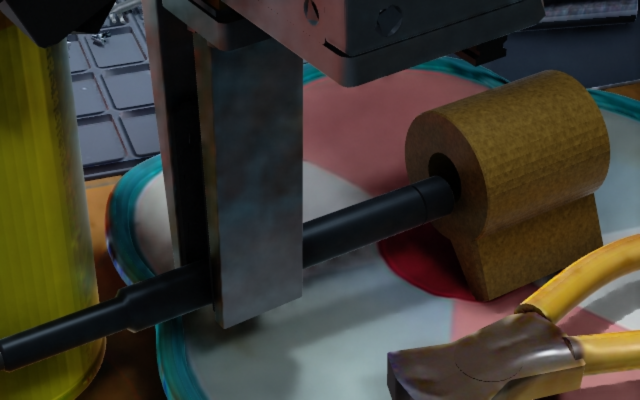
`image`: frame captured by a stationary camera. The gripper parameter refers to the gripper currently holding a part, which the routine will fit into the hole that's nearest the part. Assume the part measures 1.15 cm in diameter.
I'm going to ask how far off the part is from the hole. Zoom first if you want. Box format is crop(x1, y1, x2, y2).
crop(310, 70, 520, 280)
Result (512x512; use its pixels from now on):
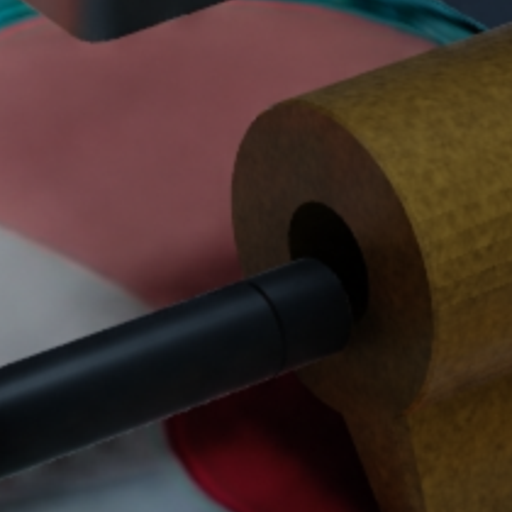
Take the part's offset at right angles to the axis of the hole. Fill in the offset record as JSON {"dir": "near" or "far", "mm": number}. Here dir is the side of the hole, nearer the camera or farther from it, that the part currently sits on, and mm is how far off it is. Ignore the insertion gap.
{"dir": "far", "mm": 2.3}
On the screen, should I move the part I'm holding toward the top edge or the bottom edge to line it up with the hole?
top
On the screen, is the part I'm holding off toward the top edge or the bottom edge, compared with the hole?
bottom
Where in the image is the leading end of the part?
x=323, y=304
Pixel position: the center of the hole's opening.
x=328, y=264
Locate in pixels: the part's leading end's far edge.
x=297, y=313
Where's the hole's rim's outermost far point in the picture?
x=296, y=277
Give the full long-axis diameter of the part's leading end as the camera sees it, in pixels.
101 px
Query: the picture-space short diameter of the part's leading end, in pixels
55 px
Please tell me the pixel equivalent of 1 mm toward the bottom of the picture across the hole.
8.8
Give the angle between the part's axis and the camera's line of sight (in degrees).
57°
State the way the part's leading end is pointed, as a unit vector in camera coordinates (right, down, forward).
[0.83, -0.29, 0.47]
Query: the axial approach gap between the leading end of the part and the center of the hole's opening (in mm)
1.1 mm
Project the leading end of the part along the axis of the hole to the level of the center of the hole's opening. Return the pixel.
x=330, y=301
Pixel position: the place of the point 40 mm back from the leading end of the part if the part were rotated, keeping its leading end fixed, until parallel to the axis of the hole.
x=29, y=416
